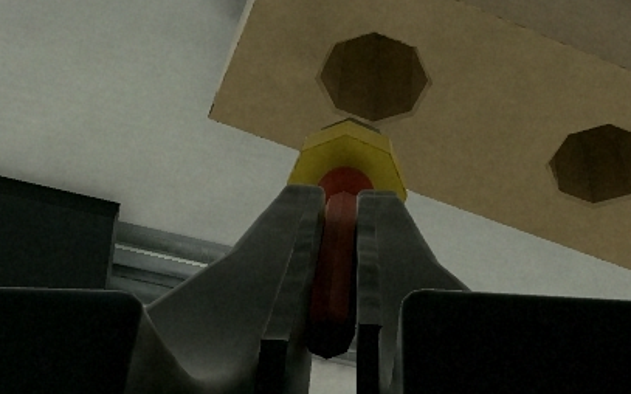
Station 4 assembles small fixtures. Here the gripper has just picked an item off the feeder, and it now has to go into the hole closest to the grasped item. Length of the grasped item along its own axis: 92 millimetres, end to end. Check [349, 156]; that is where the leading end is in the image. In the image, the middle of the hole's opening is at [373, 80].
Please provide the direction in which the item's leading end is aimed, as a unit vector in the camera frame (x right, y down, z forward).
[0.01, -0.19, 0.98]
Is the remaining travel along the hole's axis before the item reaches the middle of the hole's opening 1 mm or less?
no
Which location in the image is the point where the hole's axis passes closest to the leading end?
[366, 158]
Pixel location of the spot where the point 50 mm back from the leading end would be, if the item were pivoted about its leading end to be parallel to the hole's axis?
[329, 341]
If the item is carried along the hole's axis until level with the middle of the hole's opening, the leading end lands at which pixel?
[358, 79]
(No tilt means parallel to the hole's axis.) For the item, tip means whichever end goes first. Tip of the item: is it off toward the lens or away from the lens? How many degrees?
Away from the lens, 25.7°
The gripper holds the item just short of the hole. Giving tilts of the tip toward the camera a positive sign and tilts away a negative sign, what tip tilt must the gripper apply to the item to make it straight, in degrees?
+25.7°
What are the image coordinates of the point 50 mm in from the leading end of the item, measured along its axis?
[340, 229]
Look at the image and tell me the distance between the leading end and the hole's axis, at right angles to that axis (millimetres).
3.6 mm
